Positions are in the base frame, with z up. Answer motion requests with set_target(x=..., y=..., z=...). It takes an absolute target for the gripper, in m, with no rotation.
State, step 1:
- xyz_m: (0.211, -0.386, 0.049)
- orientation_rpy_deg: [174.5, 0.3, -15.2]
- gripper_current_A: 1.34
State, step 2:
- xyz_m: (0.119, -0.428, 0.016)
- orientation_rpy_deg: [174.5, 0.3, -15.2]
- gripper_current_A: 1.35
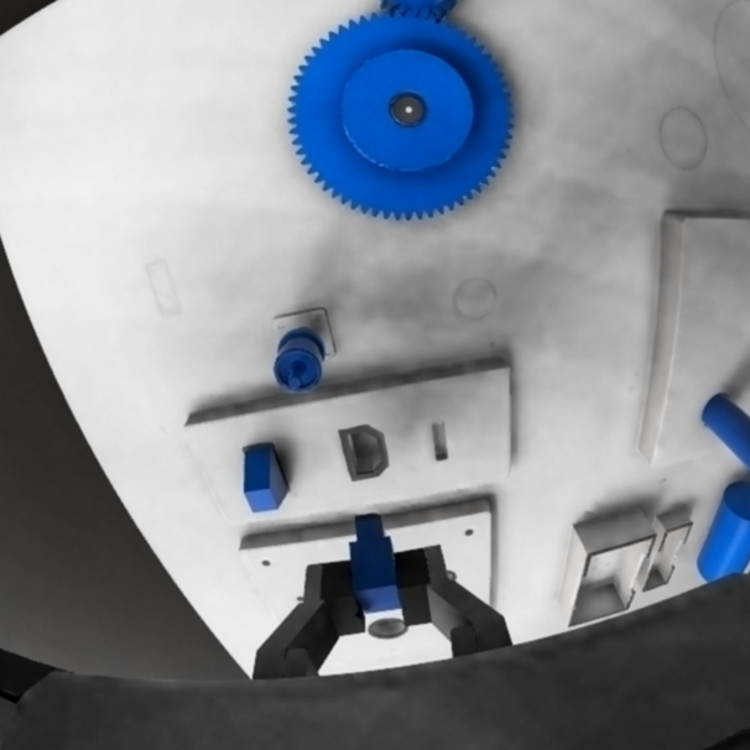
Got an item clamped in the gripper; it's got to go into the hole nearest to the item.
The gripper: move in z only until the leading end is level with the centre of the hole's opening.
set_target(x=0.119, y=-0.428, z=-0.011)
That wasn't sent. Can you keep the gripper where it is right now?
set_target(x=0.119, y=-0.428, z=0.016)
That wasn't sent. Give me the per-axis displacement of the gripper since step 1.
(-0.092, -0.042, -0.033)
